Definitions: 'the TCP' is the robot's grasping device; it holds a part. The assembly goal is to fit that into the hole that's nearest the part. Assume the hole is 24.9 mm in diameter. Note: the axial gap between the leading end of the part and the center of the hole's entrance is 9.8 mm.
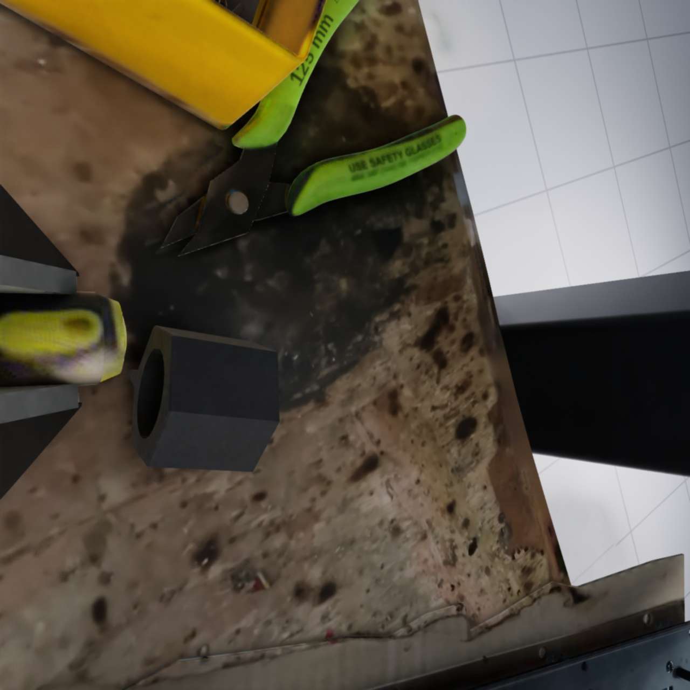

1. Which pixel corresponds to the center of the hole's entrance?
[150, 392]
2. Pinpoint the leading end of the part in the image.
[123, 337]
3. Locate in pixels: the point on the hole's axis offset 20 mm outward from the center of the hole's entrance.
[71, 384]
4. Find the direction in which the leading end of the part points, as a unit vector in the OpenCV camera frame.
[0.87, -0.03, 0.49]
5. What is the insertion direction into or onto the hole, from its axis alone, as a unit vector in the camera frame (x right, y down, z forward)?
[0.84, 0.15, 0.52]
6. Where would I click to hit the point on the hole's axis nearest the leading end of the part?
[112, 388]
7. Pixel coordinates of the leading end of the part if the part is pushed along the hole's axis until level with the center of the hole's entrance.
[161, 343]
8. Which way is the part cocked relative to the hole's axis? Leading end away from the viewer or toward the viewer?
Toward
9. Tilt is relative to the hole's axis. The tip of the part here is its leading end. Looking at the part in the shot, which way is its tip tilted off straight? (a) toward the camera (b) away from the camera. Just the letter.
a
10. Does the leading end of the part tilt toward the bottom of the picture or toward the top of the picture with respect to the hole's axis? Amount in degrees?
Up, 10°
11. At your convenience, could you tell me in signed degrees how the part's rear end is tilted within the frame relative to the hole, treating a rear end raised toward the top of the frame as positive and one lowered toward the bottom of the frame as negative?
-10°
